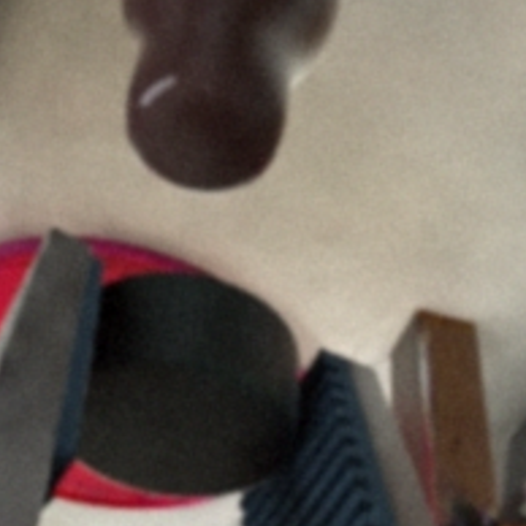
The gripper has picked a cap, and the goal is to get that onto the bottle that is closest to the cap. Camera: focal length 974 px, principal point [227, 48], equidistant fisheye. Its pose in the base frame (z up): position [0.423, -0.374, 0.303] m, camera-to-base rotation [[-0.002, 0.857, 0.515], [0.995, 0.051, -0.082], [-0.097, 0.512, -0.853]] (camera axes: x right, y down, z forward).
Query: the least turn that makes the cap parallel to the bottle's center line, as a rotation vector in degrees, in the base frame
[0, -2, 0]
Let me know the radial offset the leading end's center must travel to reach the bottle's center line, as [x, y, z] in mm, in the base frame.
[-7.5, -2.0, 0.0]
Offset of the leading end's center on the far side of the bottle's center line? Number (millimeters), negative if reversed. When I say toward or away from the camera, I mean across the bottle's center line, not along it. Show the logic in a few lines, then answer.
Leading end at [183, 348], bottle at [200, 144]
Gap along the axis ≈ 36.8 mm
Pushed straight on, it lands at [213, 181]
Its miss has a component of 34.1 px farther from the camera
Scale that way ≈ 4.84 px/mm
Offset = 34.1 / 4.84 = 7.0 mm
So: 7.0
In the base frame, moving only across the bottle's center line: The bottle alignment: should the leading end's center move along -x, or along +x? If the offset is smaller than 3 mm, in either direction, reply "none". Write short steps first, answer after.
Move right ≈ -3.2 mm, along [0.16, 0.99, 0.00]
Move farther from the camera ≈ -7.0 mm, along [0.99, -0.16, 0.00]
x: -3.2 × 0.16 + -7.0 × 0.99 = -7.4 mm
So: -x
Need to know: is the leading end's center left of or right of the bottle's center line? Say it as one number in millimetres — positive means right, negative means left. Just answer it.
3.2
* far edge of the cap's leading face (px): [170, 414]
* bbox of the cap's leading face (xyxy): [69, 268, 299, 416]
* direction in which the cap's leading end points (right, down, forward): [0.10, -0.54, 0.84]
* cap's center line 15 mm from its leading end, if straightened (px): [168, 436]
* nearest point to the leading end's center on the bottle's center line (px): [166, 310]
